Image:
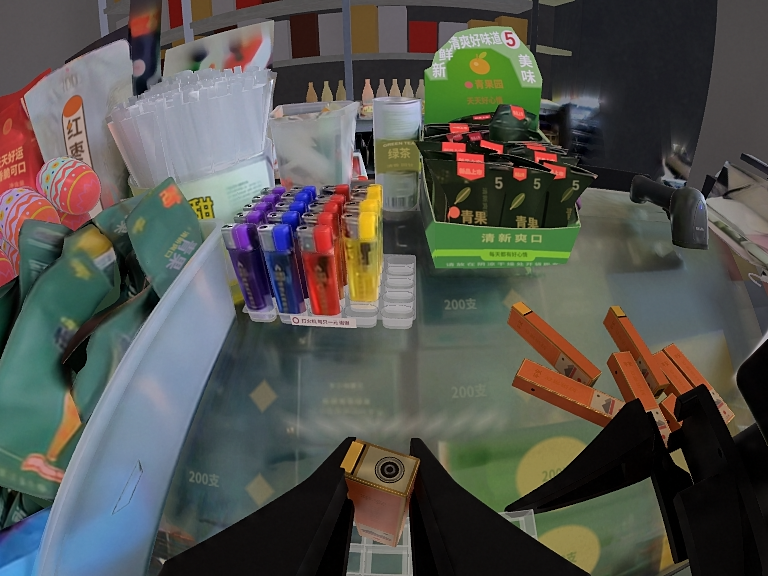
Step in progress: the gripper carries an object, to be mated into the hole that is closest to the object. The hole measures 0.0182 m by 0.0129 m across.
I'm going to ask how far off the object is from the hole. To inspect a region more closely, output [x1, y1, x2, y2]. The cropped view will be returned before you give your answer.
[330, 466, 440, 576]
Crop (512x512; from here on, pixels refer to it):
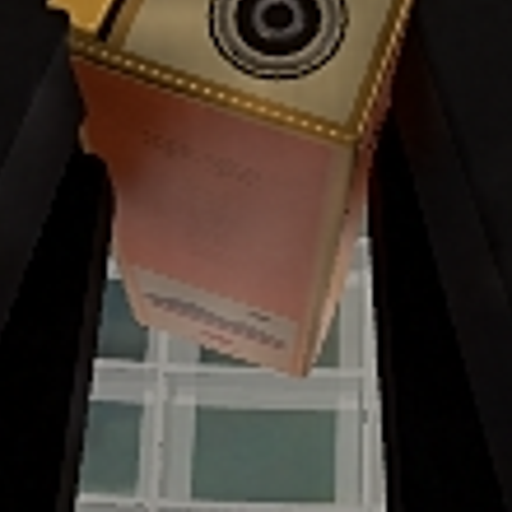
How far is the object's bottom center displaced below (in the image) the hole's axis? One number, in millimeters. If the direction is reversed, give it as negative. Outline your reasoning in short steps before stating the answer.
Bottom at [240, 301], hole at [268, 305]
Gap along the axis ≈ 0.8 mm
Pushed straight in, it lands at [240, 303]
Its miss has a component of 2.6 px toward the top of the picture
Scale that way ≈ 9.5 px/mm
Offset = 2.6 / 9.5 = 0.3 mm
Final answer: -0.3
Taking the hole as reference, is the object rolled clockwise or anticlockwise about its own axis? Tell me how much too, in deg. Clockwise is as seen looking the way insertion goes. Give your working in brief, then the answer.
Across its bottom, its midline runs from [154, 271] to [327, 329]
Matched to the hole, that would run from [147, 298] to [332, 302]
So it's rolled about 19° clockwise
Final answer: 19° clockwise
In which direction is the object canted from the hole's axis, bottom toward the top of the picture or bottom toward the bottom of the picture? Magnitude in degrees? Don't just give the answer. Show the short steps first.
Bottom at [240, 301]
50 mm back along its center line: [237, 163]
If it were straight, that would be at [224, 148]
The difference has a component of 15.1 px toward the bottom of the picture
At about 13.09 px/mm, that's 15.1 / 13.09 = 1.2 mm
Its upper end leans asin(1.2 / 50) = 1° that way, so its bottom points toward the top of the picture
Final answer: 1° up
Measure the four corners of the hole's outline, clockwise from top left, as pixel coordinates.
[175, 242], [363, 244], [364, 367], [169, 365]
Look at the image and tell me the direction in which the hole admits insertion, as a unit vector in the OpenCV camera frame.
[0.02, 0.79, 0.61]
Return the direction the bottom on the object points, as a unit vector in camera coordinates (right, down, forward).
[0.00, 0.78, 0.63]
